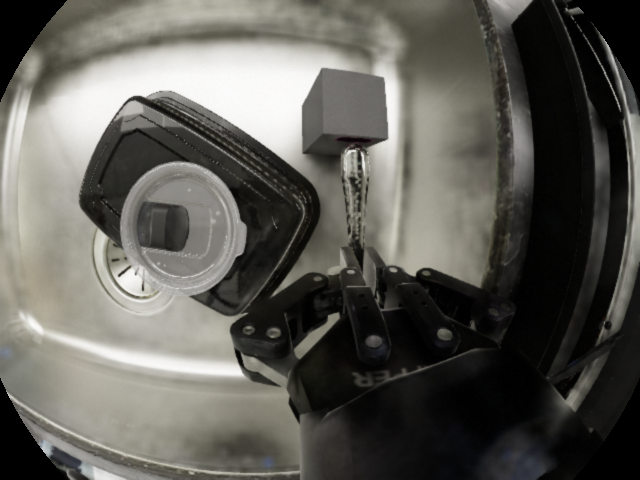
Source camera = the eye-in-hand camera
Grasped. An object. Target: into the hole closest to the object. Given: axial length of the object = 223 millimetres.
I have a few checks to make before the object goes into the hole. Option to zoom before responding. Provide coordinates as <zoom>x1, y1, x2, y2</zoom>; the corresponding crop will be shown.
<zoom>280, 130, 410, 260</zoom>
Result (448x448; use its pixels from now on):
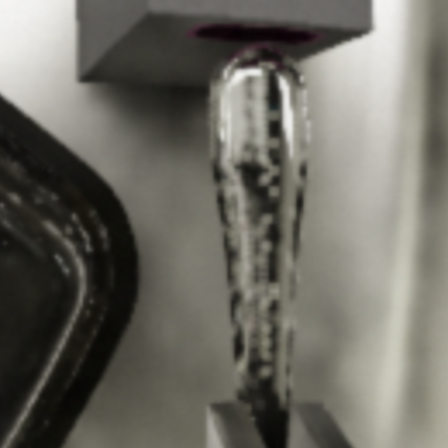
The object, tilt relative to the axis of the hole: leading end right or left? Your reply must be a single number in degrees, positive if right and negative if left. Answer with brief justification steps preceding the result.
Leading end at [257, 46]
50 mm back along its center line: [263, 291]
If it were straight, that would be at [260, 291]
The difference has a component of 3.0 px right
At about 4.91 px/mm, that's 3.0 / 4.91 = 0.6 mm
Its back end leans asin(0.6 / 50) = 1° that way, so its leading end points left
Answer: -1
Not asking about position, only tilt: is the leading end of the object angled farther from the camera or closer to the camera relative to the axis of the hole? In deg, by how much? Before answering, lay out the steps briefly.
If it were straight, the object would be seen about 78° from end-on
It's seen about 78° from end-on
Its back end leans 78 - 78 = 0°
Answer: 0 deg
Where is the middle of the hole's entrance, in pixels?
[256, 34]
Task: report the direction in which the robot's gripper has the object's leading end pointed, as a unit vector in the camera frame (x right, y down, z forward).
[-0.03, -0.98, -0.20]
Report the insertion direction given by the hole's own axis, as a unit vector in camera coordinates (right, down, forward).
[-0.02, -0.98, -0.19]
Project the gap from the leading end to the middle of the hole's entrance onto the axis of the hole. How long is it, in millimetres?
1.7 mm
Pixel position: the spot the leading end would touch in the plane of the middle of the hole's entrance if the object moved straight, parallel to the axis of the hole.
[256, 38]
